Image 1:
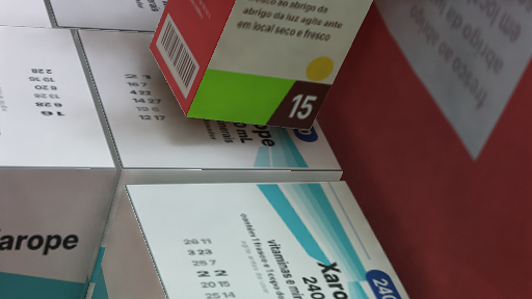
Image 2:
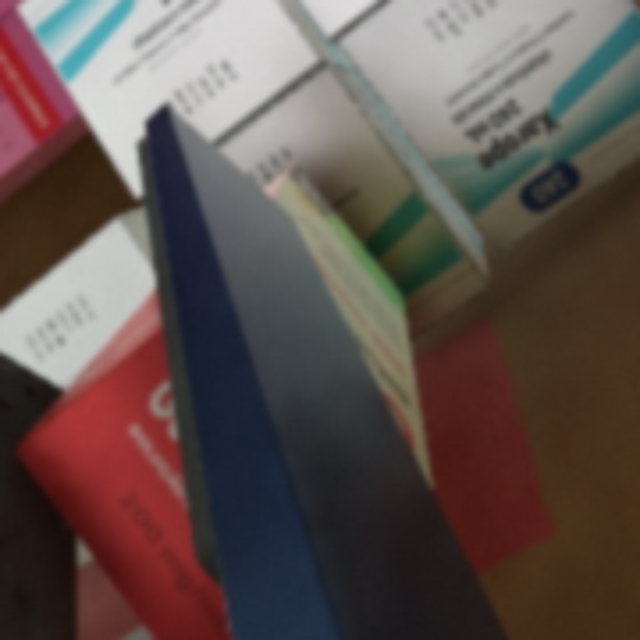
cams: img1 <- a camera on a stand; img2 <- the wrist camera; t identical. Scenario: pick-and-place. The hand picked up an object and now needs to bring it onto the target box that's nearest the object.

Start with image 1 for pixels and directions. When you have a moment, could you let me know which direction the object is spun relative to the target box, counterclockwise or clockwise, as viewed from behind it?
Counterclockwise
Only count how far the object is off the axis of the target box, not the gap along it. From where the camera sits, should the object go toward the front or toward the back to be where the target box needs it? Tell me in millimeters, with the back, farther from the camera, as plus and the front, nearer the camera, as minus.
+2.3 mm
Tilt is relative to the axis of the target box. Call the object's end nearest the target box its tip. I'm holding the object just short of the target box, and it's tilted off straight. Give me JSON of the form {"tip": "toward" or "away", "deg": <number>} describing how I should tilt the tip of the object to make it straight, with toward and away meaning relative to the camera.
{"tip": "away", "deg": 6.5}
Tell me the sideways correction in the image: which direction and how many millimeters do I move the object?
Left, 5.1 mm
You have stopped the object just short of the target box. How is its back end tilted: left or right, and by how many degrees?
Right, 5.0°
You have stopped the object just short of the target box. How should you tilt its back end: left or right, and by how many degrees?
Left, 5.0°
